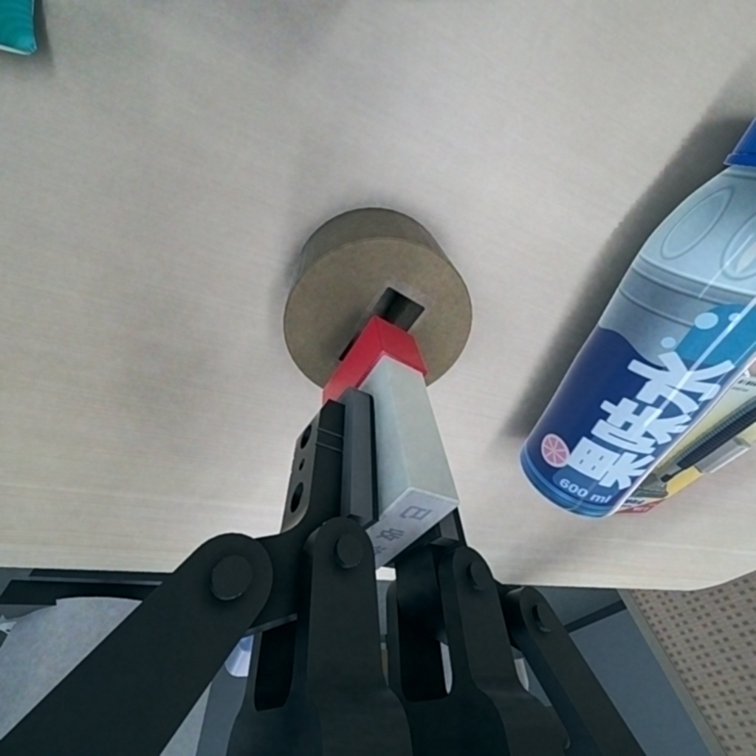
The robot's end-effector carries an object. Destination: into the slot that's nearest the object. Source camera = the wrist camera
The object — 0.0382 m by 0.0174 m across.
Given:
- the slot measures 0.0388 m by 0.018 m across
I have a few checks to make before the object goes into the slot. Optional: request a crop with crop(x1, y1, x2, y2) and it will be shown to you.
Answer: crop(180, 250, 550, 620)
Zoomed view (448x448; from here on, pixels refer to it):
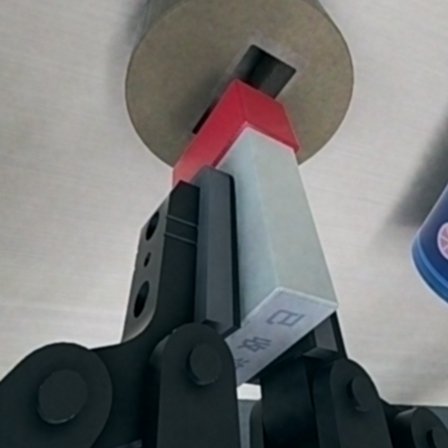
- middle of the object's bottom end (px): [225, 139]
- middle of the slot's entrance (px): [241, 102]
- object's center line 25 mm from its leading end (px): [233, 195]
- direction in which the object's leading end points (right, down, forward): [-0.11, -0.61, 0.79]
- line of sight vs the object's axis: 36°
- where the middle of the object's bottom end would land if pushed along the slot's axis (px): [221, 108]
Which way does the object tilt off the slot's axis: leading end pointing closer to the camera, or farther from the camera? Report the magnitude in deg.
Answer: 2° farther
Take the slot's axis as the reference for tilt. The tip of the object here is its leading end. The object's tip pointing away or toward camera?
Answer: away
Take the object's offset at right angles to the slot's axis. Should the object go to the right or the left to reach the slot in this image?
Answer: The right
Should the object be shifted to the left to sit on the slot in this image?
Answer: No
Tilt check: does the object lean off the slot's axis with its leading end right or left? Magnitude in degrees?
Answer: 1° left
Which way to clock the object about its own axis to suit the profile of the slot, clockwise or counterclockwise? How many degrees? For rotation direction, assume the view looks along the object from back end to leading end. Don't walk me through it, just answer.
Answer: 0°
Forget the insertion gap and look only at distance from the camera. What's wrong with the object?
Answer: Too far from the camera.
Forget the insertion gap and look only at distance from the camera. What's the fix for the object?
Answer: Move it toward the camera.
